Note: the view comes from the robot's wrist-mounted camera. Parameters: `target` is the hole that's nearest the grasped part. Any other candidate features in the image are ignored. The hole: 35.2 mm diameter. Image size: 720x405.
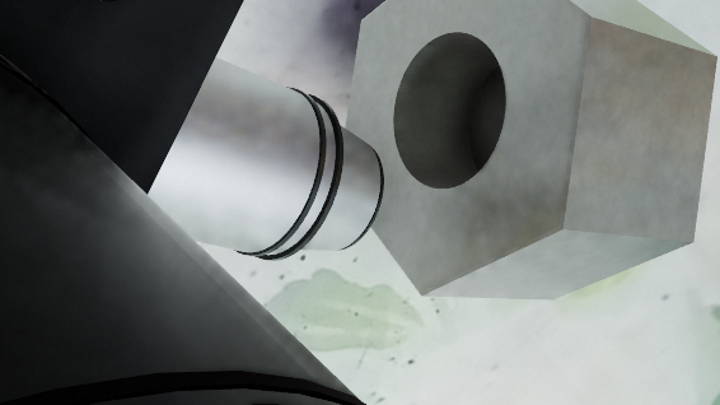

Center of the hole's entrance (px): (446, 109)
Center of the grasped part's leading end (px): (345, 195)
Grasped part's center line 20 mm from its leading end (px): (272, 171)
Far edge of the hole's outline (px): (394, 105)
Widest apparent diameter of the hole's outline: 158 px
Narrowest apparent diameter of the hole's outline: 110 px
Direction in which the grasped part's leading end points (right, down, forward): [0.75, 0.31, 0.59]
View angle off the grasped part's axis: 51°

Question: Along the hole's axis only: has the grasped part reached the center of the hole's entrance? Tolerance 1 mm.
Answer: No
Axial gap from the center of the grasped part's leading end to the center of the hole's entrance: 20.6 mm
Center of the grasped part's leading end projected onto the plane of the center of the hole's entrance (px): (416, 202)

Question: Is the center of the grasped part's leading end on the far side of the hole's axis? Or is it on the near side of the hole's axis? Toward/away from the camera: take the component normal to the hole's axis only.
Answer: Far side

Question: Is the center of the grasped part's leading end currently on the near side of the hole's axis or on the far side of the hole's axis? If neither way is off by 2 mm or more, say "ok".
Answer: Far side

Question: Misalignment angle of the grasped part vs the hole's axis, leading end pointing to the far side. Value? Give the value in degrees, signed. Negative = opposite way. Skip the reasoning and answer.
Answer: 0
